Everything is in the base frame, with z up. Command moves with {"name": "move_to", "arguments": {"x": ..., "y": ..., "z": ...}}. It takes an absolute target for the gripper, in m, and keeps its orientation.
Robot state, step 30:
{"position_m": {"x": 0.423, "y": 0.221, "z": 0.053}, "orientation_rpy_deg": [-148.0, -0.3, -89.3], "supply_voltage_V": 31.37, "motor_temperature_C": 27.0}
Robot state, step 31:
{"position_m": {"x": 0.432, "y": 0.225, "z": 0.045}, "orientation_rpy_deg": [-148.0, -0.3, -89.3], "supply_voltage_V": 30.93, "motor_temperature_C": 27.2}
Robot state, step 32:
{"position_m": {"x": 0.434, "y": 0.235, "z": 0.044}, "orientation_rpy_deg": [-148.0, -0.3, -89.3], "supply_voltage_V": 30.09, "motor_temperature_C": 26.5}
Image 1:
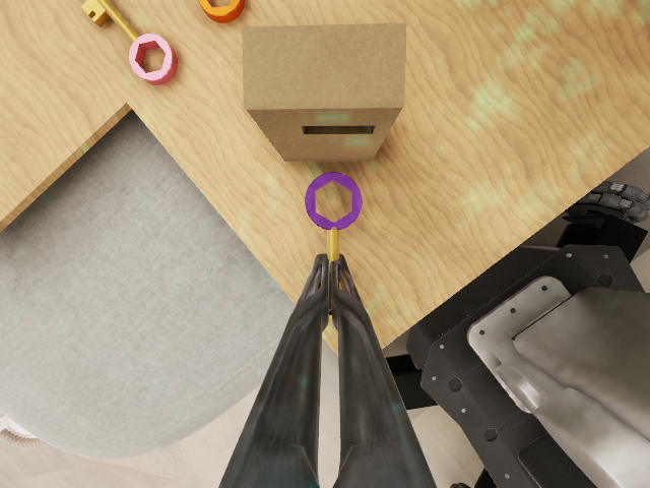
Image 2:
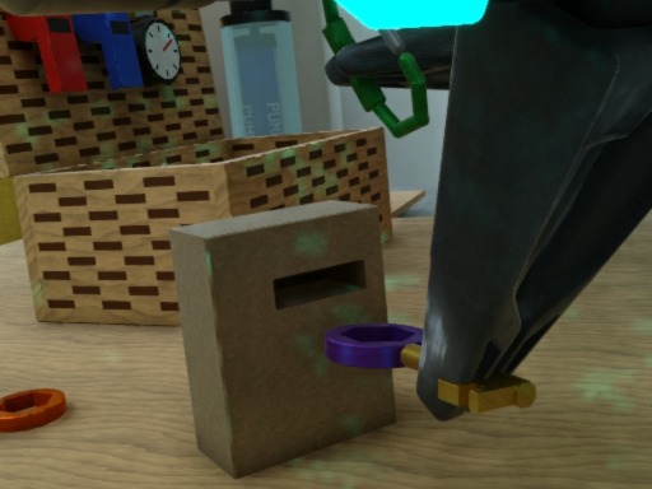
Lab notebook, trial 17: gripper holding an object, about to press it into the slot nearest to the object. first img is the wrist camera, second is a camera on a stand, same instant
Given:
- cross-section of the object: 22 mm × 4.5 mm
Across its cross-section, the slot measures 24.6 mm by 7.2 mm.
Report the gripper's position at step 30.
{"x": 0.423, "y": 0.221, "z": 0.053}
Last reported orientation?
[-148.0, -0.3, -89.3]
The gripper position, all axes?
{"x": 0.434, "y": 0.235, "z": 0.044}
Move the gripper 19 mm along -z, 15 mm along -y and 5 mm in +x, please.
{"name": "move_to", "arguments": {"x": 0.439, "y": 0.220, "z": 0.025}}
